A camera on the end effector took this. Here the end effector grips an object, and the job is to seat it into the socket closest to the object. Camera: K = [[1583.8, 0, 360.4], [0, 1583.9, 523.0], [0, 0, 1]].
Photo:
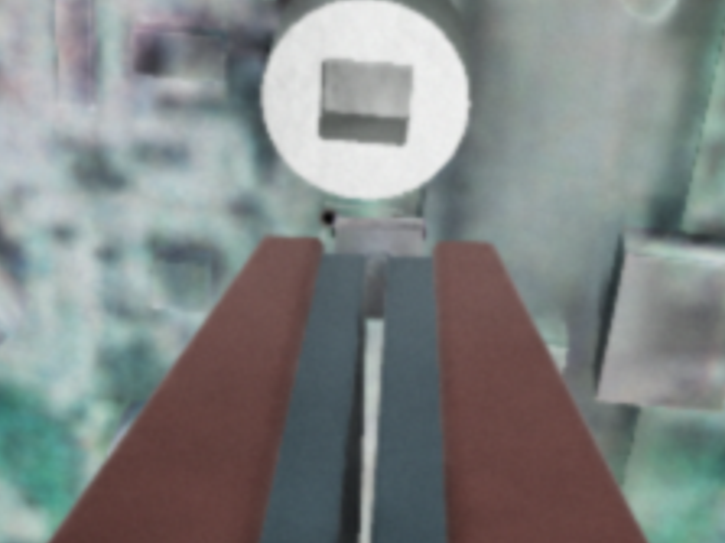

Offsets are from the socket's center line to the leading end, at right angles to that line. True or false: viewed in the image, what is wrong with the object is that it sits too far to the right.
True
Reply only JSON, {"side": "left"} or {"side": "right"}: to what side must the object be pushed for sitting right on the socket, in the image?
{"side": "left"}
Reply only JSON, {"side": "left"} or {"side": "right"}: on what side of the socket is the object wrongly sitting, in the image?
{"side": "right"}
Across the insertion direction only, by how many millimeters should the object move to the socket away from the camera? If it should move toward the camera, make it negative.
-3.1 mm
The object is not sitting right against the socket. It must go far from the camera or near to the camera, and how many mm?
Near to the camera, by 3.1 mm.
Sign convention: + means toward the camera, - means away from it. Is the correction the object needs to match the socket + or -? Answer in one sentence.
The correction is +.
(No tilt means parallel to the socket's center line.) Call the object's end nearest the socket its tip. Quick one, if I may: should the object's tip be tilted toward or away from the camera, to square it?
Toward
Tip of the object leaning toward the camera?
No
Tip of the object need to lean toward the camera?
Yes
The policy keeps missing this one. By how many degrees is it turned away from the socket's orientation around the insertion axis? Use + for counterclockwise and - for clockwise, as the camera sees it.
4°
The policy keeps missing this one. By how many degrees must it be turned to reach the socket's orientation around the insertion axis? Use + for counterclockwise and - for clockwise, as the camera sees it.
-4°
